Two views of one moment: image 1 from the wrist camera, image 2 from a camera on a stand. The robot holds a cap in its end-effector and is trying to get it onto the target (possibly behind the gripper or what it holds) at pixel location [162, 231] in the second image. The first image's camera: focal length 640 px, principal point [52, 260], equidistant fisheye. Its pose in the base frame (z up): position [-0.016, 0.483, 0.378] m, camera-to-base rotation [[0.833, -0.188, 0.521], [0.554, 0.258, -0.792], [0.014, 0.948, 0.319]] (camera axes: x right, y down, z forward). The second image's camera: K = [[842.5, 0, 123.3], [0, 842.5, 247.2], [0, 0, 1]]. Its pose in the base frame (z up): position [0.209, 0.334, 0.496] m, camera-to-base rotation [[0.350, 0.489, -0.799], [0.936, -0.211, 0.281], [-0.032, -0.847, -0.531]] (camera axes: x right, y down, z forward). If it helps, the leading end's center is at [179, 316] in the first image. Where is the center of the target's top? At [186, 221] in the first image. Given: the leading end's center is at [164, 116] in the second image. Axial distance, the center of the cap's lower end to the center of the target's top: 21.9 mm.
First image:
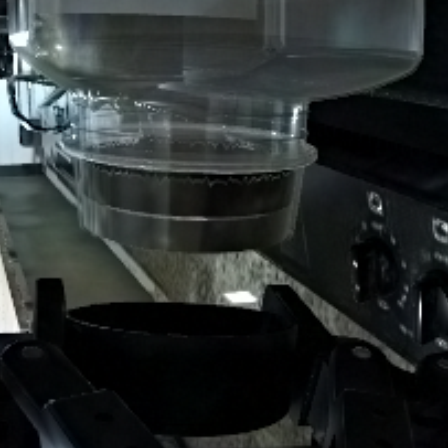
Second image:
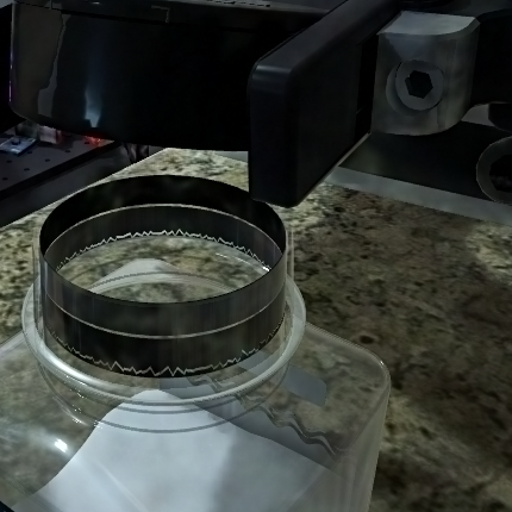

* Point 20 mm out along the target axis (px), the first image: [181, 304]
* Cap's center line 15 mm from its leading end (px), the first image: [176, 379]
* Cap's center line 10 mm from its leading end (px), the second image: [170, 59]
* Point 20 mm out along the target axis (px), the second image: [161, 132]
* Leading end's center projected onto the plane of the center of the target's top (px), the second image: [165, 224]
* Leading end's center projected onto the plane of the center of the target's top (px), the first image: [184, 224]

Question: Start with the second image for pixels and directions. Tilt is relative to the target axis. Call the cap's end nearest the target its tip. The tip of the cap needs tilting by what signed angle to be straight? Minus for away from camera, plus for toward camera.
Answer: -13.9°

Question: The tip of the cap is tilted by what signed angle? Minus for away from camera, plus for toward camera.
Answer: +13.9°

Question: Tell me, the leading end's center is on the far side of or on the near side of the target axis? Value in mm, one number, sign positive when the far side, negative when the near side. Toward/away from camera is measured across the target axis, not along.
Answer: 2.4

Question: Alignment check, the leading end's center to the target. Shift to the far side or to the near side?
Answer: Near side

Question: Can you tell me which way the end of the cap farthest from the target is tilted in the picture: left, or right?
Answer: Right

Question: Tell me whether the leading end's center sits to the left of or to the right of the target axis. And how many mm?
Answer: 0.6 mm right

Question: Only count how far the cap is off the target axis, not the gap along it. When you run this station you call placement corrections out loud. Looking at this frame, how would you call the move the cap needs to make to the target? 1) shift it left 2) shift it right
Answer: 1

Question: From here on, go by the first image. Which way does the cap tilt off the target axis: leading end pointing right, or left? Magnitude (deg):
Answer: 0.8 degrees left
